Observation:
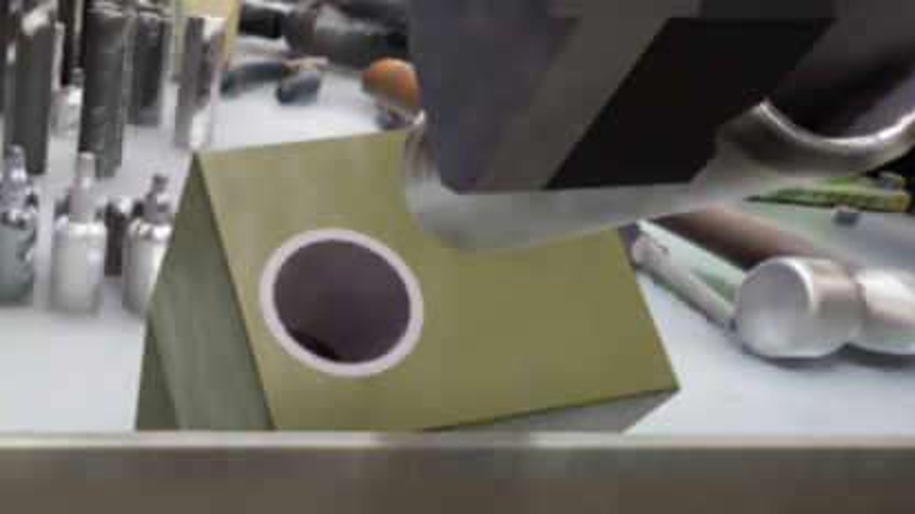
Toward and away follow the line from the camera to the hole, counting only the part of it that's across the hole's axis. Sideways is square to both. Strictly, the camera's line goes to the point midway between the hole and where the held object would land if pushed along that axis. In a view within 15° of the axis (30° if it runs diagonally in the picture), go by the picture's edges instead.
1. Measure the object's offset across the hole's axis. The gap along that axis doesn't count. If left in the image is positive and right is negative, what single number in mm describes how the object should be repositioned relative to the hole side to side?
+5.2 mm
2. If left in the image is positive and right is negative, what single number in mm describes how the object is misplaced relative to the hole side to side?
-5.2 mm
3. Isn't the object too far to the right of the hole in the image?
Yes
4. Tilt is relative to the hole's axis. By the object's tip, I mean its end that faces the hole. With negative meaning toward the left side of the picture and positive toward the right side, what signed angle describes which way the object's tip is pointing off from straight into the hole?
-15°
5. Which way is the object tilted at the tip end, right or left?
Left
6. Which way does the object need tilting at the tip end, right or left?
Right
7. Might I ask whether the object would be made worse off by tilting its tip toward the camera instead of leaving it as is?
No
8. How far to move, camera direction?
5.9 mm away from the camera.
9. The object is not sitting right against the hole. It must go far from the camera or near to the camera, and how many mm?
Far from the camera, by 5.9 mm.
